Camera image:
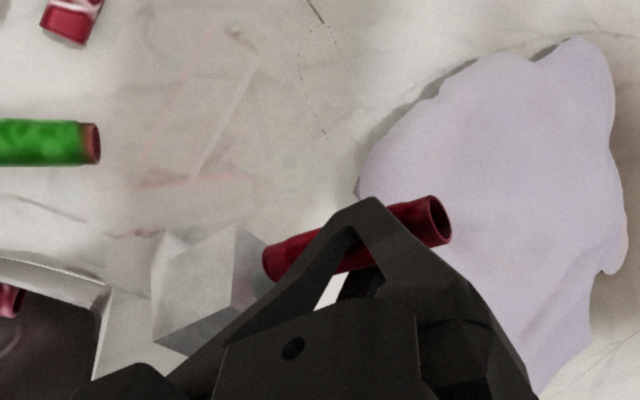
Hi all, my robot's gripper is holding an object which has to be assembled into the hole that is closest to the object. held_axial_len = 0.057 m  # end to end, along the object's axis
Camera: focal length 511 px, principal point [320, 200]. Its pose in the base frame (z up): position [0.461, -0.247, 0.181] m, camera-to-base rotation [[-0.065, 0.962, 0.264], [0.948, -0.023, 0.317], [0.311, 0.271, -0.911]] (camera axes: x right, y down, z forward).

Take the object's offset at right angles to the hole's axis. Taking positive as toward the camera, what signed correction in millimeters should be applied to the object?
+2.1 mm
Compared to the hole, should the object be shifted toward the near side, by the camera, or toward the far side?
Toward the near side, 2.1 mm.
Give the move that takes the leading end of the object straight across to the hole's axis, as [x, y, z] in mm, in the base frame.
[5.0, 0.8, 4.5]
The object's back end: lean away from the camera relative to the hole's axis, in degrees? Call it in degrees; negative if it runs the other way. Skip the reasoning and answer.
-6
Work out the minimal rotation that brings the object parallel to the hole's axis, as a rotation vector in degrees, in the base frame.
[-6, -8, 3]
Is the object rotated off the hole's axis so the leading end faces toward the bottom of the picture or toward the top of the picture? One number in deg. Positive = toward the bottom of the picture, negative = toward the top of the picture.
-8
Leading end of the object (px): [276, 265]
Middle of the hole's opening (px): [268, 291]
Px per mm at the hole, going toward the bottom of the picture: 3.1
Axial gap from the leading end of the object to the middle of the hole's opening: 5.4 mm
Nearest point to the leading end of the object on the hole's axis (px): [281, 285]
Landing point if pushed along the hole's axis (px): [264, 271]
